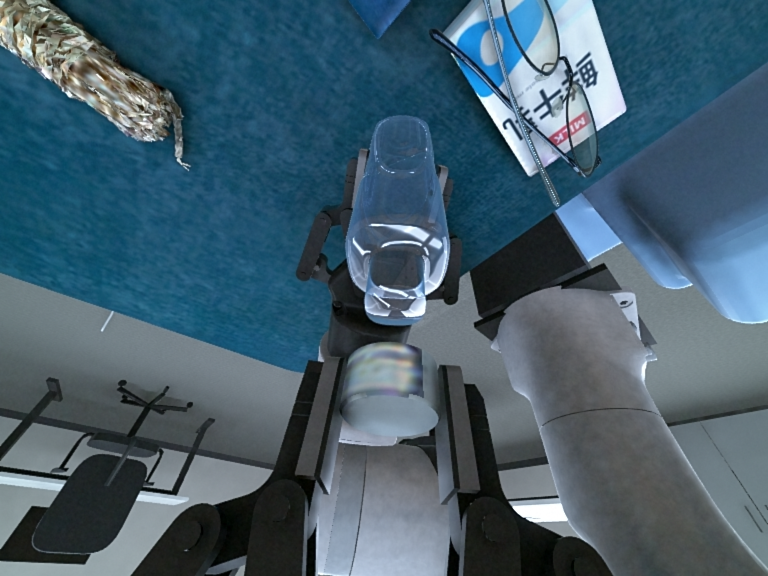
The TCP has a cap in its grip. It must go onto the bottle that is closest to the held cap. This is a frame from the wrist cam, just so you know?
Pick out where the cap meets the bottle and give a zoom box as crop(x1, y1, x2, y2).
crop(280, 220, 490, 430)
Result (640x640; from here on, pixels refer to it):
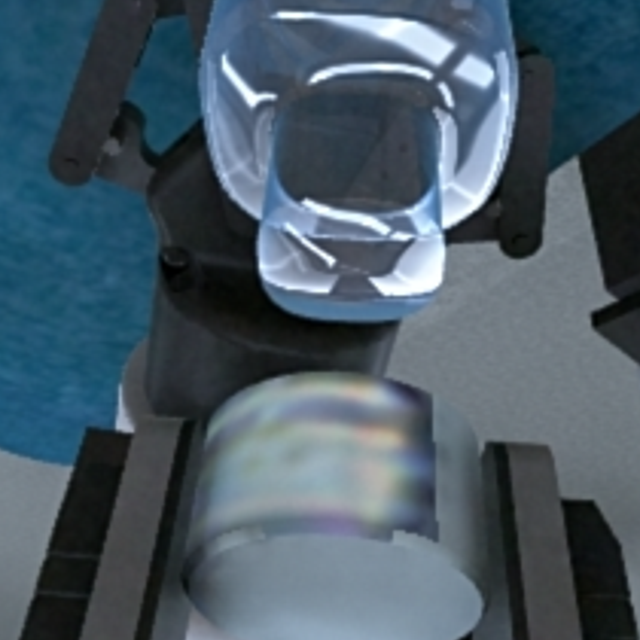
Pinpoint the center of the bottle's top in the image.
(350, 265)
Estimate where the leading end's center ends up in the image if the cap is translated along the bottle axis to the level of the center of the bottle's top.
(348, 296)
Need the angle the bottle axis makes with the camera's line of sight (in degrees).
51
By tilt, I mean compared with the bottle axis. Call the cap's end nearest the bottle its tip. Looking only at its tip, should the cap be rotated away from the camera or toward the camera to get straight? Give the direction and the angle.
Toward the camera, 3°
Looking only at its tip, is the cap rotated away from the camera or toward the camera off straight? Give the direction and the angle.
Away from the camera, 3°
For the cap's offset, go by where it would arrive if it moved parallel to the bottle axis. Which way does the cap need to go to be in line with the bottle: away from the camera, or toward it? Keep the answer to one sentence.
It needs to go toward the camera.
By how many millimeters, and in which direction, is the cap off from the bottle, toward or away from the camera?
7 mm away from the camera
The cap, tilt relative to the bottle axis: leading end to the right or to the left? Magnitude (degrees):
0 degrees
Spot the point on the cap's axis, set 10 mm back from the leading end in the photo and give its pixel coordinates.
(338, 532)
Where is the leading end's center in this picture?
(341, 454)
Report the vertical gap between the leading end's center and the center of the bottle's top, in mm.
24
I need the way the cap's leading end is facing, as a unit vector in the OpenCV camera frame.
[0.06, -0.69, 0.72]
